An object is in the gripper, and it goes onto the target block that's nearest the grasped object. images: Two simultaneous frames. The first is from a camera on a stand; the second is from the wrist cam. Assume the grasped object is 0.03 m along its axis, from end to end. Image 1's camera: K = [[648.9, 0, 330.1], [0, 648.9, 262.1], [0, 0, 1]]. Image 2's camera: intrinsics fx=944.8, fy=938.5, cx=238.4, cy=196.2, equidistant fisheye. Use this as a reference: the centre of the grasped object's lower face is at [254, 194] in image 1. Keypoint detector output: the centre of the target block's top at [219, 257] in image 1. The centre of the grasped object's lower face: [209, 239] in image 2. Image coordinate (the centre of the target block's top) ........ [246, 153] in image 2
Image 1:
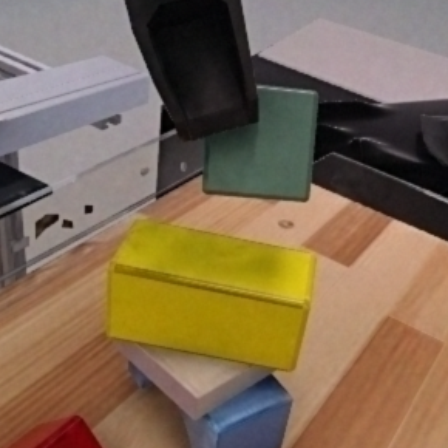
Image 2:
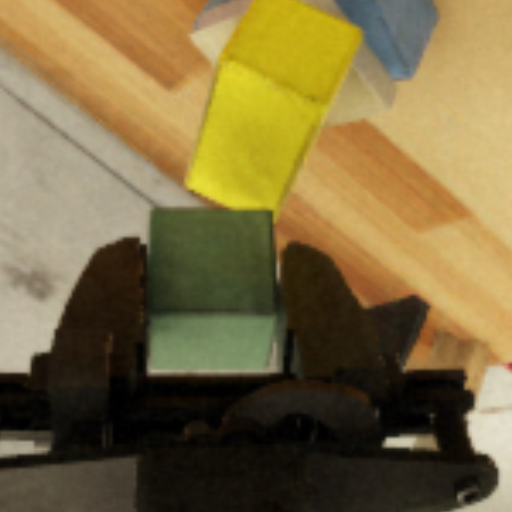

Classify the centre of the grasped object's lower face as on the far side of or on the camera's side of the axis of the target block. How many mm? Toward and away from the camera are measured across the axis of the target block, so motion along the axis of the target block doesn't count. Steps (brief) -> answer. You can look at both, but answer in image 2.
Image 2: leading end at [209, 239], target block at [246, 153]
Image 1: leading end at [254, 194], target block at [219, 257]
Let g be the gap along the axis, d the offset away from image 2's camera, and s the offset to the right in image 2
s ≈ 2.0 mm
In image 2 it looks 23.5 mm out along the axis: 0.82 g + 0.57 d = 23.5
In image 1 it looks 7.4 mm across the axis (right is positive): 0.98 d + 0.2 s = 7.4
Solving: g = 23.7 mm, d = 7.1 mm
Answer: far side, 7.1 mm
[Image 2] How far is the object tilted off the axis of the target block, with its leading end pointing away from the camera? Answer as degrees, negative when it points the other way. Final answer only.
9
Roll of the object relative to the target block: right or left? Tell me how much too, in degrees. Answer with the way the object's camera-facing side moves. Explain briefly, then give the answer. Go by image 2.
Across its leading end, its midline runs from [149, 239] to [268, 240]
Matched to the target block, that would run from [150, 234] to [267, 244]
So it's rolled about 8° left
Answer: left, 8°
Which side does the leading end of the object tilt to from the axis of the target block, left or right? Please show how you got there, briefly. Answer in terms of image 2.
Leading end at [209, 239]
20 mm back along its center line: [210, 309]
If it were straight, that would be at [174, 304]
The difference has a component of 33.9 px right
At about 4.2 px/mm, that's 33.9 / 4.2 = 8.1 mm
Its back end leans asin(8.1 / 20) = 24° that way, so its leading end points left
Answer: left
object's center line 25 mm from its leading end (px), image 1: [260, 106]
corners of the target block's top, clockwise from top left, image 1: [136, 215], [317, 252], [310, 304], [106, 264]
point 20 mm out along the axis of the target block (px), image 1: [226, 202]
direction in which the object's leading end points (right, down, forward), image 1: [-0.09, 0.98, 0.17]
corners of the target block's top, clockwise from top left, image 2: [216, 58], [326, 109], [271, 231], [181, 188]
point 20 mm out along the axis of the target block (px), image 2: [214, 212]
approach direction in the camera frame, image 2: [0.39, -0.75, 0.53]
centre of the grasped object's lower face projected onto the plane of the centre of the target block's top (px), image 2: [246, 170]
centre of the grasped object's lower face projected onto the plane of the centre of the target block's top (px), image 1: [243, 259]
